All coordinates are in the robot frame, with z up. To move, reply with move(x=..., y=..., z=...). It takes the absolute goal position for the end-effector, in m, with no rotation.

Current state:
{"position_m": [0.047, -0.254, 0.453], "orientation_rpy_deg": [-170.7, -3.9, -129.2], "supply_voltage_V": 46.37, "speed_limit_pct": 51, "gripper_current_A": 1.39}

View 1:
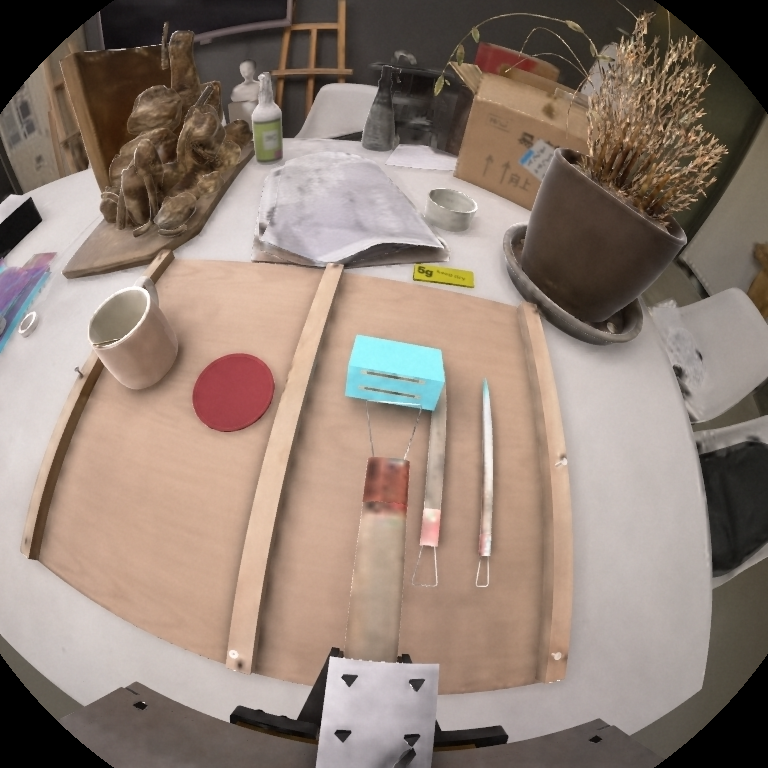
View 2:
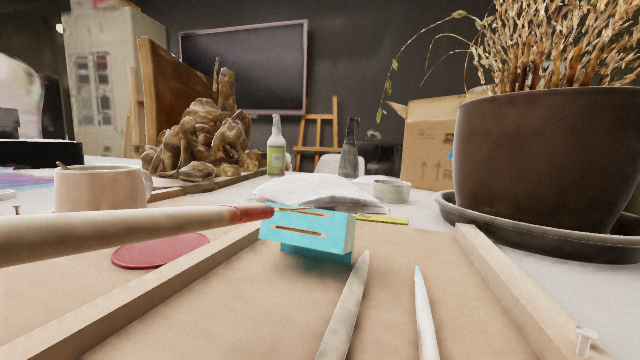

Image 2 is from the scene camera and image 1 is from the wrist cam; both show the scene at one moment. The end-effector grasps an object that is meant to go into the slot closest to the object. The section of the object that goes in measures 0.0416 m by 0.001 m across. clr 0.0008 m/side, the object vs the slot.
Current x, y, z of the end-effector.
[0.047, -0.254, 0.453]
